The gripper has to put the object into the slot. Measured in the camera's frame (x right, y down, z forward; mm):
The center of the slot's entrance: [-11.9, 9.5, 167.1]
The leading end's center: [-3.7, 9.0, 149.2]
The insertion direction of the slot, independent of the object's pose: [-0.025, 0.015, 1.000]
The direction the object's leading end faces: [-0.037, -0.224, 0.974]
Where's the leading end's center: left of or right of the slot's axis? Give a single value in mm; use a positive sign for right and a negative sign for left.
+7.7
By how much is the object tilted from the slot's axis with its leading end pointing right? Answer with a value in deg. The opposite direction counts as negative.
-1
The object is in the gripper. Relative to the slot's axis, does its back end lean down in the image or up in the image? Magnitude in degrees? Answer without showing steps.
14° down
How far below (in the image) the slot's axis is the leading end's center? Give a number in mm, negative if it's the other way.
-0.2
